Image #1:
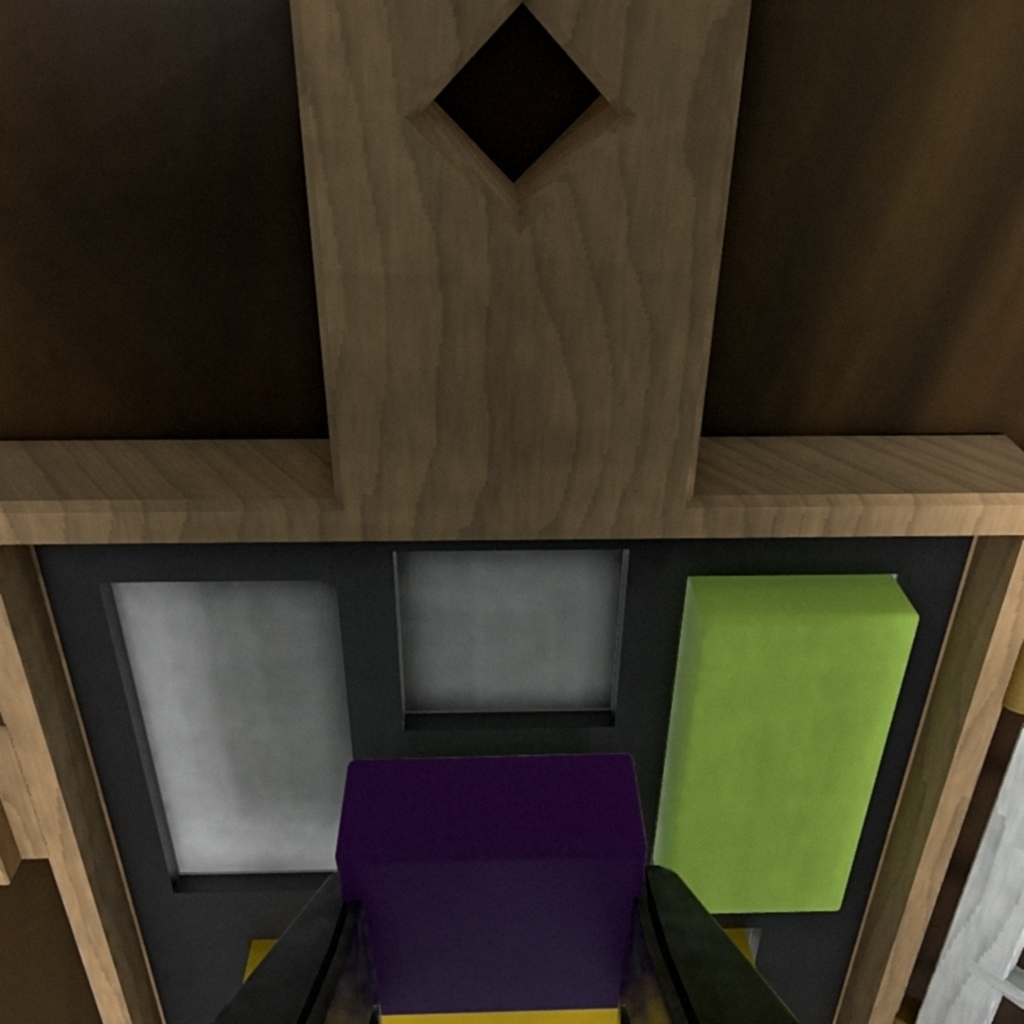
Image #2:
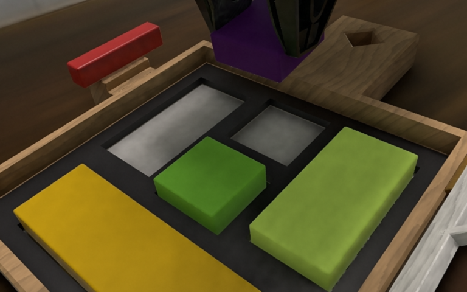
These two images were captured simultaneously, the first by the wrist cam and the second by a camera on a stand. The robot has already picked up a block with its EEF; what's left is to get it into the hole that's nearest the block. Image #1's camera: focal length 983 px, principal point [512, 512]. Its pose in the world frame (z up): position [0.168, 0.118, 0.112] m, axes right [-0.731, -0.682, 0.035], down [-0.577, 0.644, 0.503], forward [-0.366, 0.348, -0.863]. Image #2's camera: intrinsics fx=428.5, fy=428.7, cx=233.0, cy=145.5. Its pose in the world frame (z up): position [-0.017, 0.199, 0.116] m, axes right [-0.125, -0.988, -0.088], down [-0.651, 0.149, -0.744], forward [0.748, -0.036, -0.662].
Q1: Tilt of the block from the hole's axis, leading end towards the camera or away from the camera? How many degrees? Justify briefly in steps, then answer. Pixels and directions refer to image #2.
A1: If it were straight, the block would be seen about 61° from end-on
It's seen about 56° from end-on
Its tail end leans 61 - 56 = 5° towards the camera, so its leading end points away from the camera
So: Away, 5 deg
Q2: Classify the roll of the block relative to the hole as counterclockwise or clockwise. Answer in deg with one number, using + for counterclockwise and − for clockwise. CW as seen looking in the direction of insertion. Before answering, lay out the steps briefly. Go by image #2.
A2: Across its leading end, its midline runs from [239, 41] to [304, 61]
Matched to the hole, that would run from [239, 41] to [303, 61]
So it's rolled about 1° counterclockwise
So: 1
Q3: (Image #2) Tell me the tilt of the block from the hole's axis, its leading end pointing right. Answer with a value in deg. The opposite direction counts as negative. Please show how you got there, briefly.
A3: Leading end at [269, 51]
10 mm back along its center line: [266, 25]
If it were straight, that would be at [269, 23]
The difference has a component of 2.1 px left
At about 3.07 px/mm, that's 2.1 / 3.07 = 0.7 mm
Its tail end leans asin(0.7 / 10) = 4° that way, so its leading end points right
So: 4
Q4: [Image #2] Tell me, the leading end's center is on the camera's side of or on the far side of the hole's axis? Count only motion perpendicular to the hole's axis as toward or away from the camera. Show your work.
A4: Image #2: leading end at [269, 51], hole at [277, 129]
Image #1: leading end at [493, 840], hole at [510, 644]
Let g be the gap along the axis, d the offset away from image #2's camera, and s the offset to the right in image #2
s ≈ -2.0 mm
In image #2 it looks 26.9 mm out along the axis: 0.77 g + 0.64 d = 26.9
In image #1 it looks 19.9 mm out along the axis: 0.62 g - 0.65 d - 0.44 s = 19.9
Solving: g = 33.1 mm, d = 2.3 mm
So: Far side
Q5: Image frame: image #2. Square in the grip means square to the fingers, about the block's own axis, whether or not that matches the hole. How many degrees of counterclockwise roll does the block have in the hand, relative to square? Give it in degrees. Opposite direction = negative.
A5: 0
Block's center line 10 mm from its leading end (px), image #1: [494, 930]
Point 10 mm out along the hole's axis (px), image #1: [513, 694]
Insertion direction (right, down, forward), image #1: [-0.03, -0.50, 0.86]
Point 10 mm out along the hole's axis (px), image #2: [277, 108]
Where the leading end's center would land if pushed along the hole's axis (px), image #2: [272, 125]
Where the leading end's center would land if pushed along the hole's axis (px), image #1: [488, 642]
